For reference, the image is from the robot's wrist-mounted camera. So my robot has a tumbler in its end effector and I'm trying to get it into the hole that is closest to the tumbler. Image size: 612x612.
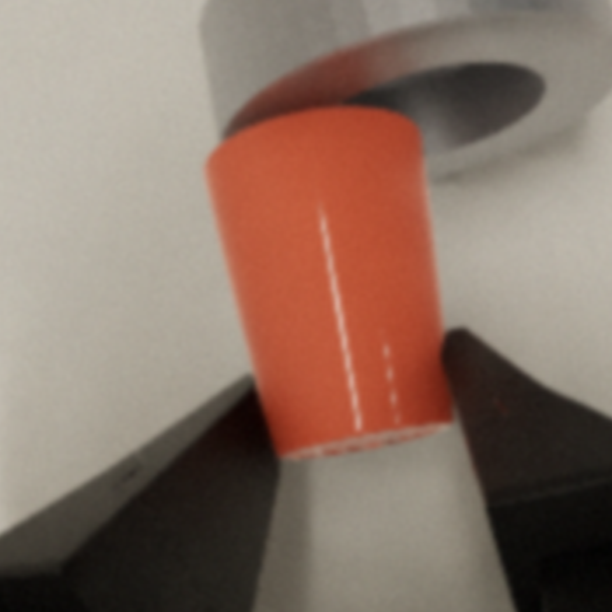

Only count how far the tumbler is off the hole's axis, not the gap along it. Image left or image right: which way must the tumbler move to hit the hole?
Image right

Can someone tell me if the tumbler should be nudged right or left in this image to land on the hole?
It should be nudged right.

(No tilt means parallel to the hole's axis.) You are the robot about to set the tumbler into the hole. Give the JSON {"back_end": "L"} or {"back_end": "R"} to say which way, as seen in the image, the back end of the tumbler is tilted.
{"back_end": "L"}

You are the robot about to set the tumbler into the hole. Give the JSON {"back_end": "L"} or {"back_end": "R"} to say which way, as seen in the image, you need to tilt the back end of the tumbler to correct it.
{"back_end": "R"}

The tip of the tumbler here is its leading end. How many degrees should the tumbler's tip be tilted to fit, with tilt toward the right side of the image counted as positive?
-2°

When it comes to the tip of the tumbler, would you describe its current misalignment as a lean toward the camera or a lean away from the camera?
Away

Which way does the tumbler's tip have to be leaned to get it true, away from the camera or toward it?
Toward

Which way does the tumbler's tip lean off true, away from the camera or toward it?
Away
